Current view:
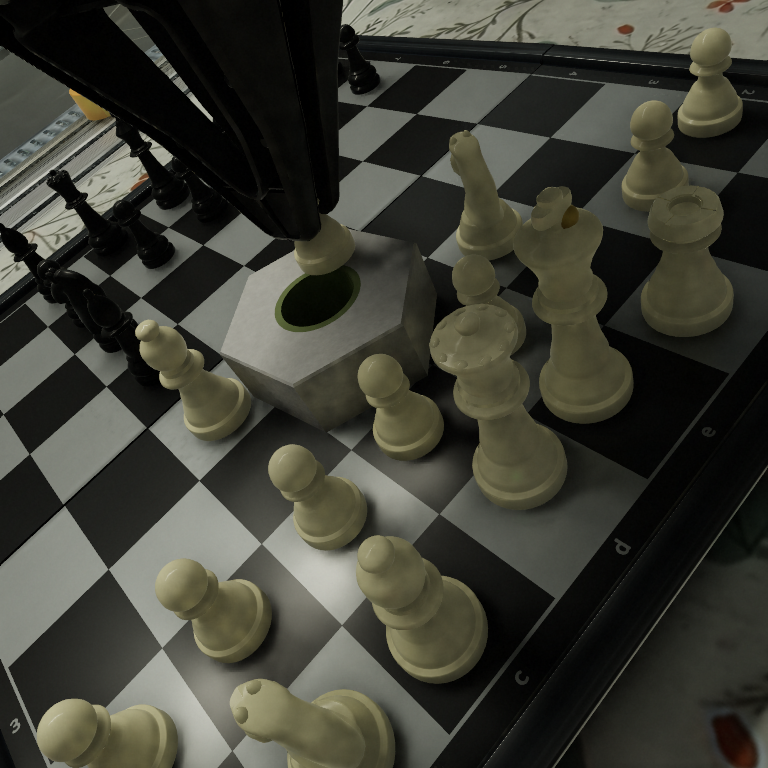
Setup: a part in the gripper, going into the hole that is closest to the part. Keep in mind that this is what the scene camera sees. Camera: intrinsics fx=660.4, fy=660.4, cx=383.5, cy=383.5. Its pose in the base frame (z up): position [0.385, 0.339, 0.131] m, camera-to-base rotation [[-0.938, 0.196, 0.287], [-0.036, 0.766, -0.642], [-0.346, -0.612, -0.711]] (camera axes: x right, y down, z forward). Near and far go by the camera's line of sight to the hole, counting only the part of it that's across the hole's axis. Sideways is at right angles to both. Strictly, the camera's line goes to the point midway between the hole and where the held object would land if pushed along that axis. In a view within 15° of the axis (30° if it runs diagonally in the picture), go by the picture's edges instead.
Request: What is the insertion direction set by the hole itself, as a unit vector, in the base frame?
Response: [0.00, 0.00, -1.00]

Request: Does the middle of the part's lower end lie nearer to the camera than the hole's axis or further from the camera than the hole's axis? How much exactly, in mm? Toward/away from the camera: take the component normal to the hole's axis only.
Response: further, 13.1 mm

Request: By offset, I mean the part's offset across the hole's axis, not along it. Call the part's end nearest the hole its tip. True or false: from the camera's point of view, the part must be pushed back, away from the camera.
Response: False

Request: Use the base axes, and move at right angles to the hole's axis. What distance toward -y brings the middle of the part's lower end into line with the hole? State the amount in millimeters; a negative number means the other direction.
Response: -14.9

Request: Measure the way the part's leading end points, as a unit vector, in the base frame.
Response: [0.00, 0.00, -1.00]

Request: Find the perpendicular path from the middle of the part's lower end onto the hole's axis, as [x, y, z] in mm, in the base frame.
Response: [1.3, 14.9, 0.0]

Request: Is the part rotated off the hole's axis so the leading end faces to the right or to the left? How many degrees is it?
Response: 0°

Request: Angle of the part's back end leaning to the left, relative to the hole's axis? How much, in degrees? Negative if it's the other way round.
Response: 0

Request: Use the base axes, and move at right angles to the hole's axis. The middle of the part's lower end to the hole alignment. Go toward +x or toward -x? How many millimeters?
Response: +x, 1.3 mm

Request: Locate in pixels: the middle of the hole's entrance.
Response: (317, 297)

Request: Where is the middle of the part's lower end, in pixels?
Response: (327, 254)

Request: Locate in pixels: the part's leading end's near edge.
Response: (336, 270)

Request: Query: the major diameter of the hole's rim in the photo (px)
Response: 79 px

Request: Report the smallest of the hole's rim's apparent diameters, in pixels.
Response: 47 px

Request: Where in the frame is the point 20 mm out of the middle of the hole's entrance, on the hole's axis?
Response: (277, 231)

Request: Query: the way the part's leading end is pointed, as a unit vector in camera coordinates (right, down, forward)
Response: [0.34, 0.62, 0.71]

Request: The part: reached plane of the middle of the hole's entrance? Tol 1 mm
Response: yes

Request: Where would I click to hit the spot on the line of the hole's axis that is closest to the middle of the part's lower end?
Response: (316, 296)

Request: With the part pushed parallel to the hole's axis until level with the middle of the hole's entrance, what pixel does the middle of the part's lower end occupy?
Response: (327, 255)
